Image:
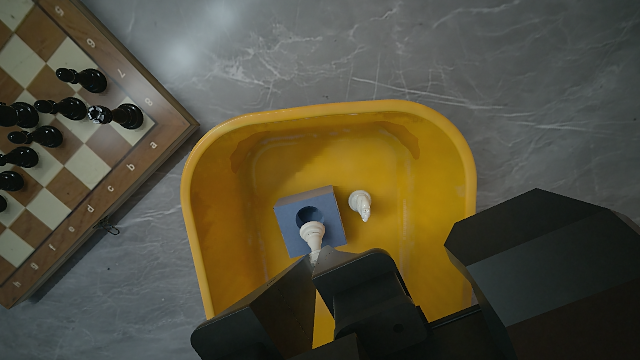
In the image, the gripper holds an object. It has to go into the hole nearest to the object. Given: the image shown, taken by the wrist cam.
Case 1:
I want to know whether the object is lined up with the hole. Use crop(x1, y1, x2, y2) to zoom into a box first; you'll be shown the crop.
crop(240, 170, 340, 270)
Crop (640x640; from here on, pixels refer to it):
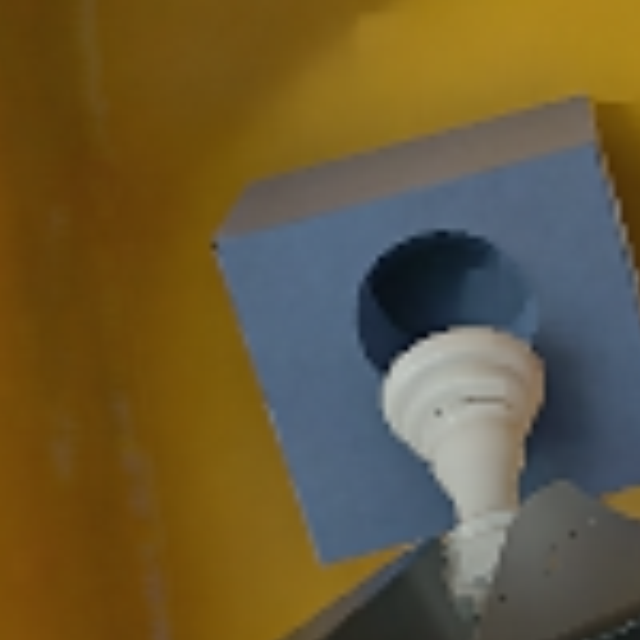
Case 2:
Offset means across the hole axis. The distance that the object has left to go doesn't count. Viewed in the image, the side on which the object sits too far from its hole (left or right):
Right
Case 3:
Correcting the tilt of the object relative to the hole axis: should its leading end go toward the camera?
No
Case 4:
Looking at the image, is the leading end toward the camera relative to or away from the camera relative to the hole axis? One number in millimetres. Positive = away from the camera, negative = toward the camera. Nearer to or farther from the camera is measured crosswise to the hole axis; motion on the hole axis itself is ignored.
5.5
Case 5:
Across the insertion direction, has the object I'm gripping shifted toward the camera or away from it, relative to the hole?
It has shifted away from the camera.
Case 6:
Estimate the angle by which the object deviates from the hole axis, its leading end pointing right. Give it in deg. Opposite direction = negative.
-14
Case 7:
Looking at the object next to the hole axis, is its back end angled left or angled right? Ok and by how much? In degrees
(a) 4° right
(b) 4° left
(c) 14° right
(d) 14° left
c
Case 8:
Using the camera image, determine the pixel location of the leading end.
(461, 379)
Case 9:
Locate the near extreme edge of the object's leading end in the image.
(475, 323)
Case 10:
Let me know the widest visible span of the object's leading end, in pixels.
162 px
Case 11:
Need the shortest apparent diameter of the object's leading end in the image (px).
106 px
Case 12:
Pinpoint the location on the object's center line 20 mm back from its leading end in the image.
(492, 526)
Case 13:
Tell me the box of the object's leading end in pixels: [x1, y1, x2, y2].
[380, 323, 540, 433]
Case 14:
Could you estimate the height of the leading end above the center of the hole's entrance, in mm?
4.8 mm
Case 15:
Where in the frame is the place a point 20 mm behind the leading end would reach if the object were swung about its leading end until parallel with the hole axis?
(454, 463)
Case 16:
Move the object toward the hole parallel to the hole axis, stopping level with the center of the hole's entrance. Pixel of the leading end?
(462, 362)
